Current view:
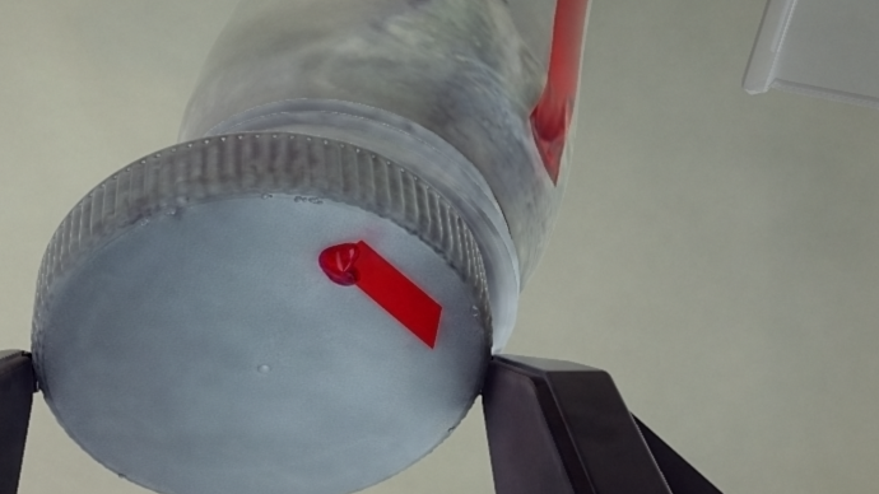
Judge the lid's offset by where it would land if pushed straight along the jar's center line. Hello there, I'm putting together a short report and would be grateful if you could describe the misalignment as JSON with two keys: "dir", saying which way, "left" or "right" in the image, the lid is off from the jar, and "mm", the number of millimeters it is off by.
{"dir": "left", "mm": 6}
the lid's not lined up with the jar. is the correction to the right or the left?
to the right
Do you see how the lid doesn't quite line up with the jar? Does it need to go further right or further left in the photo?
It needs to go further right.
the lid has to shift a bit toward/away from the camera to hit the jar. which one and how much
away, 4 mm
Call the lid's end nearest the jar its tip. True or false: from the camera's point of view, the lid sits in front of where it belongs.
True
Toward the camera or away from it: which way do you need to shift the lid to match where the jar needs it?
Away
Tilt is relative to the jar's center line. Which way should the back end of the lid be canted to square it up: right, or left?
It should be canted left.
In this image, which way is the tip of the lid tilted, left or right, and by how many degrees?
Left, 16 degrees
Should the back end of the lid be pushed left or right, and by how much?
Left, 16°
